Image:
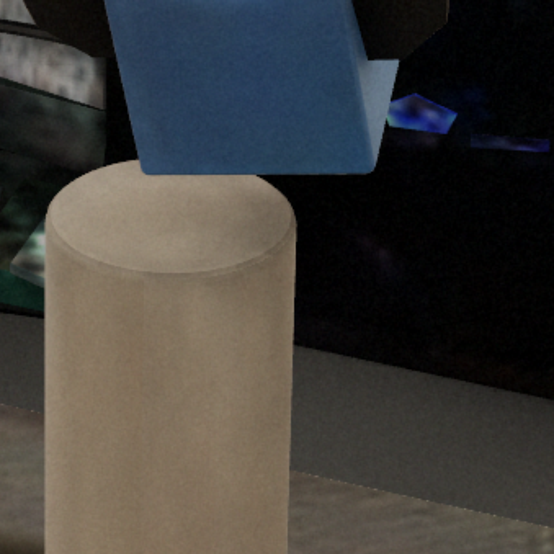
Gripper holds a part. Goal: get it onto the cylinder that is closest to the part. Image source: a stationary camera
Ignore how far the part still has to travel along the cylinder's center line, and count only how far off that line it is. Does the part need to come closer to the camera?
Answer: No.
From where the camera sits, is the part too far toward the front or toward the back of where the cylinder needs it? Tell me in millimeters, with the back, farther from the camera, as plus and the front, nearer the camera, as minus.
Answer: -8 mm
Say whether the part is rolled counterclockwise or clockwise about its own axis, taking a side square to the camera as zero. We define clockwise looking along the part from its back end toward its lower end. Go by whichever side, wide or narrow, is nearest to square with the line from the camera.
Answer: clockwise
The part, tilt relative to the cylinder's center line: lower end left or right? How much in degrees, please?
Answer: right, 10 deg
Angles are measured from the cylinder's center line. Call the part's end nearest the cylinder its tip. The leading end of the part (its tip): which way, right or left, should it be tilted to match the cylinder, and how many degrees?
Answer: Left, 10°
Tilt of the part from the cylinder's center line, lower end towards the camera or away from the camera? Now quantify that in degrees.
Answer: away, 12 deg
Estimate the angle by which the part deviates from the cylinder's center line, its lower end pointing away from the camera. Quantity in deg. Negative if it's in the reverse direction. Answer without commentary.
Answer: 12
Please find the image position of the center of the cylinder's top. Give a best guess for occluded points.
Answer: x=170, y=212
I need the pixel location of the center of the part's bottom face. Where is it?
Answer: x=277, y=96
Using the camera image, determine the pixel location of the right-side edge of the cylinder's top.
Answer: x=296, y=215
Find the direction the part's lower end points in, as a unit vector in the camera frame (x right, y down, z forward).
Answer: [0.19, 0.73, 0.66]
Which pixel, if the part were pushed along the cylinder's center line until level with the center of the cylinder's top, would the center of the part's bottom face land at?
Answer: x=273, y=249
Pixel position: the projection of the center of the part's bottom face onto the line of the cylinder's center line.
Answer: x=173, y=60
